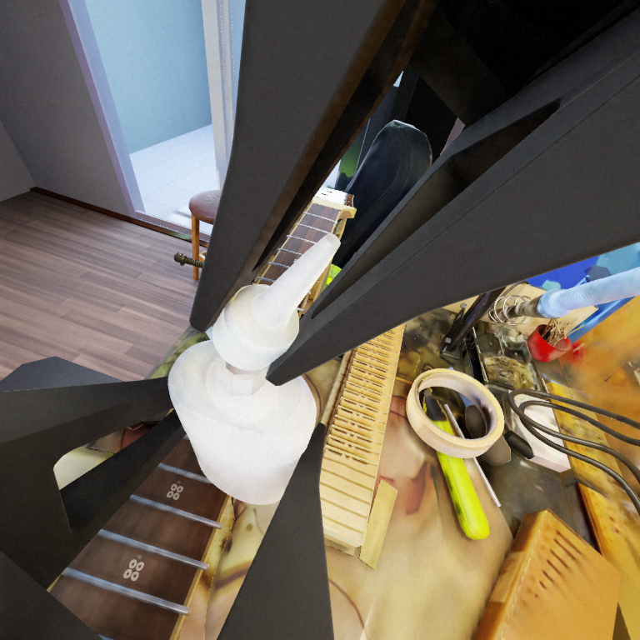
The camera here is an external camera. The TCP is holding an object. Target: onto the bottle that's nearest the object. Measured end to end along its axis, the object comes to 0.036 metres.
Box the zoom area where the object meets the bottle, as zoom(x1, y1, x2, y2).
zoom(140, 170, 420, 450)
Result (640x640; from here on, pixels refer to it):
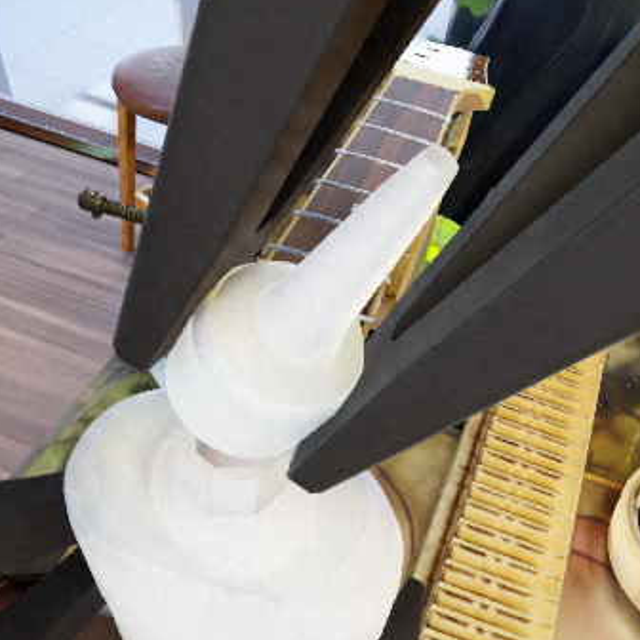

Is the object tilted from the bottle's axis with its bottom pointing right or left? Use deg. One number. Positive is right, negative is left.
-19

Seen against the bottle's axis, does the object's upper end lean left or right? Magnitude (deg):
19 degrees right

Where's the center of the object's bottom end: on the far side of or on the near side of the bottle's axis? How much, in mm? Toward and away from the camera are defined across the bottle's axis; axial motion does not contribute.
2.1 mm to the far side

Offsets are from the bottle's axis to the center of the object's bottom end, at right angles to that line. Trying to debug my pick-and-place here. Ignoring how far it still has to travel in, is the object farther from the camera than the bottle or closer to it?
Farther

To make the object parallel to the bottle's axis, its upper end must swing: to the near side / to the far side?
Far side

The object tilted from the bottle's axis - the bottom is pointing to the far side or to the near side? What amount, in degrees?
15 degrees to the far side

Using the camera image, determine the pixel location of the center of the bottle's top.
(234,431)

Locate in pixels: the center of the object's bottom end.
(248,380)

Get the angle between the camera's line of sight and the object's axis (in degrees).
30

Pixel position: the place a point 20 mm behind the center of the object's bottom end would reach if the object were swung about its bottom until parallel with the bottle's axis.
(246,223)

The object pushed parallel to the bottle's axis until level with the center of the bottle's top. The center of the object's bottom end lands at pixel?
(249,414)

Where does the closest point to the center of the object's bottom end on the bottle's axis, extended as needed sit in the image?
(233,397)
